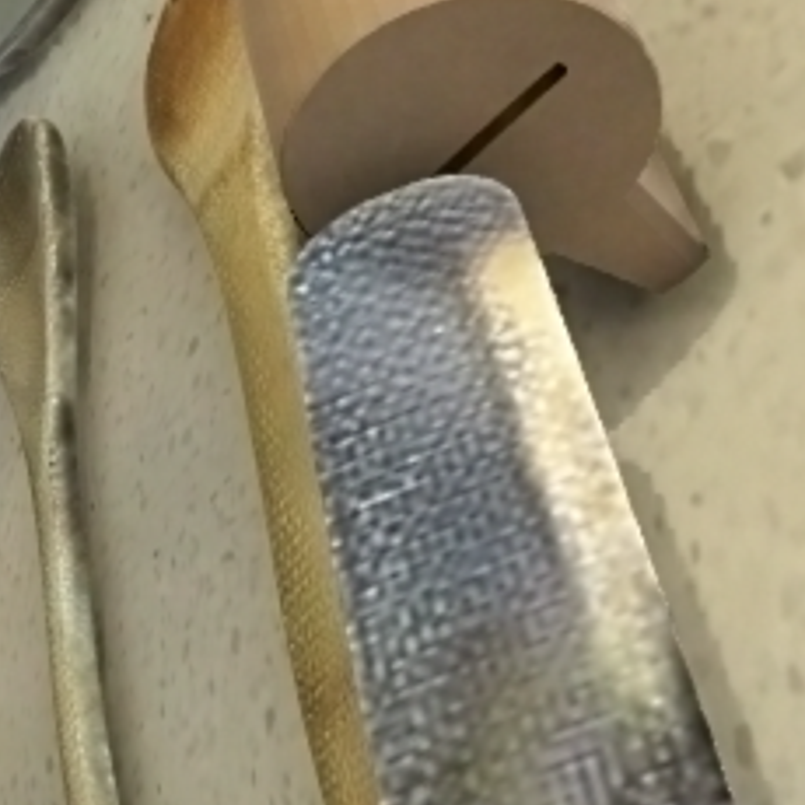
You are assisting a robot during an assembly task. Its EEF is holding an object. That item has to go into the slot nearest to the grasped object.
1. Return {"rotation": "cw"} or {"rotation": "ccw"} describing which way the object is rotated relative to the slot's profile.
{"rotation": "cw"}
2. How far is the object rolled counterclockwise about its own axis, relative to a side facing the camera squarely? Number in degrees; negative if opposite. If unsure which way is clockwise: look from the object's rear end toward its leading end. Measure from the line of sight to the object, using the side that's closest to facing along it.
7
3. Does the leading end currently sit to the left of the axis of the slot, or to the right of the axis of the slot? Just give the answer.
Left
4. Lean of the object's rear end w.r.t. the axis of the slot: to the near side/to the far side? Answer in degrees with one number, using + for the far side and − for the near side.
-6
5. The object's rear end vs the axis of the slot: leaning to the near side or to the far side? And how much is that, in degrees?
Near side, 6°
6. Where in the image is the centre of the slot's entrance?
(476, 145)
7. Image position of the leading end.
(384, 197)
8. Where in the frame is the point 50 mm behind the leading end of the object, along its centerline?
(479, 498)
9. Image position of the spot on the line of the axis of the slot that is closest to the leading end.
(483, 163)
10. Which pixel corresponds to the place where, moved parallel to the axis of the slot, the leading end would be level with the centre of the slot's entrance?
(378, 178)
